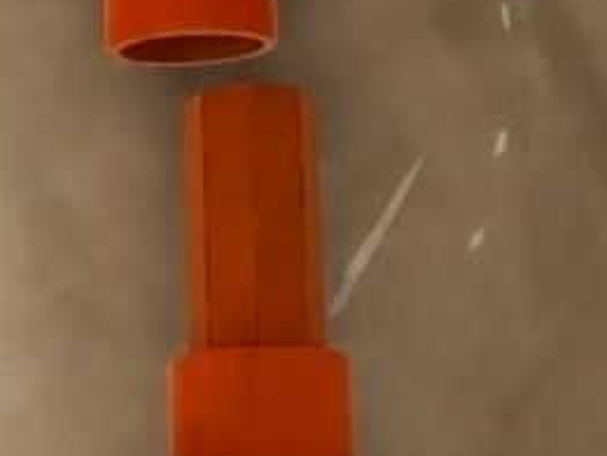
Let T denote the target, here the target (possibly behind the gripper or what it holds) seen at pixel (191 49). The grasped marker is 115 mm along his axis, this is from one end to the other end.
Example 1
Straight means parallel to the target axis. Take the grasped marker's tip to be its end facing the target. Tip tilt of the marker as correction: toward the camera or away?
As correction, the tip should be tilted 10° toward the camera.
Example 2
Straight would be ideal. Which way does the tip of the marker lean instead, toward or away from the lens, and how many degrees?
Away from the lens, 10°
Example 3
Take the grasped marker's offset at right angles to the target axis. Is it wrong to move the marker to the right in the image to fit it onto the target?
Yes
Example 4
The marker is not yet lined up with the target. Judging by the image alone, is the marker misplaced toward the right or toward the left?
Toward the right
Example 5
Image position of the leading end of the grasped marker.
[249, 103]
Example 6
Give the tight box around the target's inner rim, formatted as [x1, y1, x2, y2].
[119, 33, 264, 63]
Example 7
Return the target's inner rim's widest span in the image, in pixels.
146
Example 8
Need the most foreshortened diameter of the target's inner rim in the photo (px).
28
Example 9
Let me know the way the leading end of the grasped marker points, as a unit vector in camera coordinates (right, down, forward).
[0.00, -0.98, 0.22]
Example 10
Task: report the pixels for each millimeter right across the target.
9.8
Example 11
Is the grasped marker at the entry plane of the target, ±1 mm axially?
No
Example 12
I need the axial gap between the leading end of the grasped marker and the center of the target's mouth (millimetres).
5.7
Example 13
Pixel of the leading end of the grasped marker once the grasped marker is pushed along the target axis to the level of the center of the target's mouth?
[247, 48]
